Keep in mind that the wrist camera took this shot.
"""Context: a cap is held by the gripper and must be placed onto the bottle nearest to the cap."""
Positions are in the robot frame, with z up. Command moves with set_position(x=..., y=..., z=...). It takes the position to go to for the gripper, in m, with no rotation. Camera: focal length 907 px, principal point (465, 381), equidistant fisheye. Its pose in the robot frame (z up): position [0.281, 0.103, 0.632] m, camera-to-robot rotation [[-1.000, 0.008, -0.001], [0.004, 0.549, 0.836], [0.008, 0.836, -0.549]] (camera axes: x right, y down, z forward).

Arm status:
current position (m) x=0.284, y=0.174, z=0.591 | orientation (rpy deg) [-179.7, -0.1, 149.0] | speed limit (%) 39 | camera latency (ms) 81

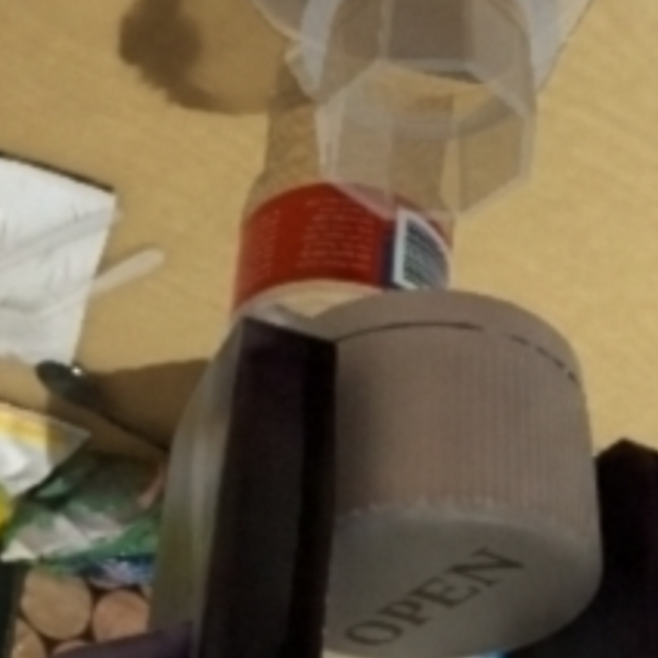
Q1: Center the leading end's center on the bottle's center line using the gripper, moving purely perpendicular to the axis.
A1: set_position(x=0.284, y=0.168, z=0.591)
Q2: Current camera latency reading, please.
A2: 81 ms
